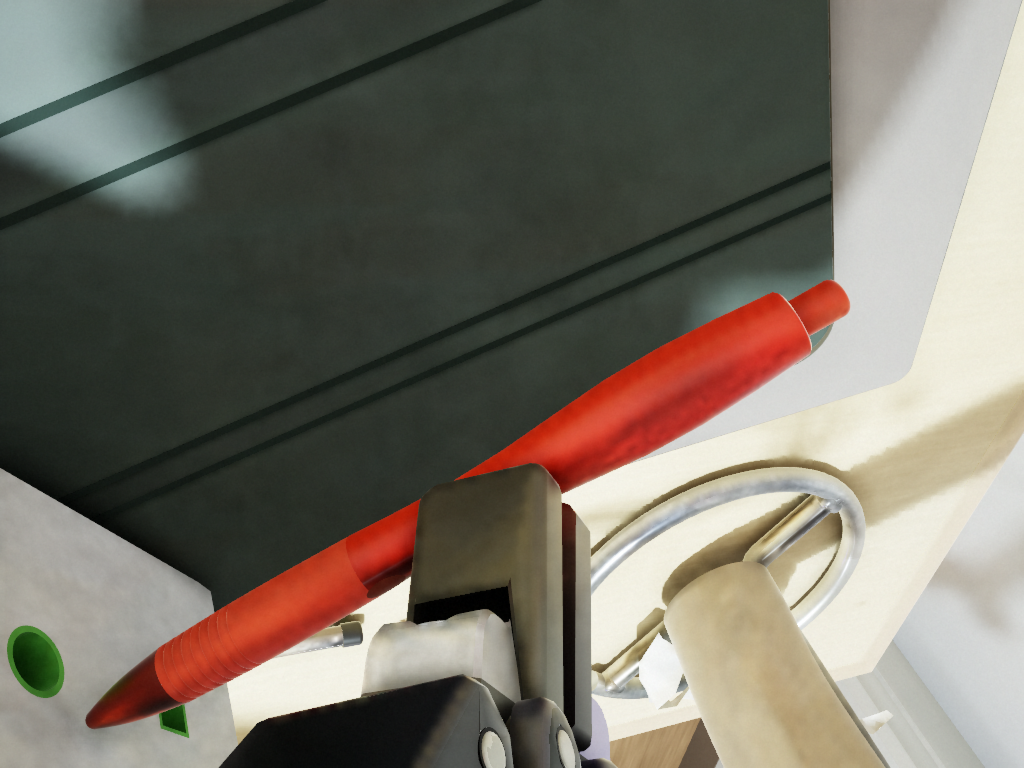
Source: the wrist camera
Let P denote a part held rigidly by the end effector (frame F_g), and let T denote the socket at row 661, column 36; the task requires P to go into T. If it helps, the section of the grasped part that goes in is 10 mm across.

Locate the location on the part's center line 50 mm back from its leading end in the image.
(334, 582)
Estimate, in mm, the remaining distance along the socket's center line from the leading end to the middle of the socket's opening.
2.9 mm
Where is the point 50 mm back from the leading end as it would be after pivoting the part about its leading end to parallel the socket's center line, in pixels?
(343, 585)
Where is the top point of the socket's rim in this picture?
(22, 632)
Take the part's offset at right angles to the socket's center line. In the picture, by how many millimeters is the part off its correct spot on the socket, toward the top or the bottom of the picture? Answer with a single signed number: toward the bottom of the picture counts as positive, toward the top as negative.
+13.6 mm
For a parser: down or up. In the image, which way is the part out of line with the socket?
down
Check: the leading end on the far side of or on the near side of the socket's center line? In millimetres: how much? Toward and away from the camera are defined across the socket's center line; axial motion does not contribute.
Far side, 1.4 mm
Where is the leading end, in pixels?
(90, 721)
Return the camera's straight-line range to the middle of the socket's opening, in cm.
18.1 cm
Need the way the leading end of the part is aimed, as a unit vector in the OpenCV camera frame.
[-0.86, 0.50, 0.10]
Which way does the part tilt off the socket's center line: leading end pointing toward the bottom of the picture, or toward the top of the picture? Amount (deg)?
Down, 1°
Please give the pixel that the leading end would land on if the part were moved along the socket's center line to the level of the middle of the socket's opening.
(76, 729)
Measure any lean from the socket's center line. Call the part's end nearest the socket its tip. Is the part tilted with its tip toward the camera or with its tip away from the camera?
It's tilted 3° with its tip away from the camera.
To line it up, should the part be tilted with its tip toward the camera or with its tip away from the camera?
Tilt it 3° with its tip toward the camera.
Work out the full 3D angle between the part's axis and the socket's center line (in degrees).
4°
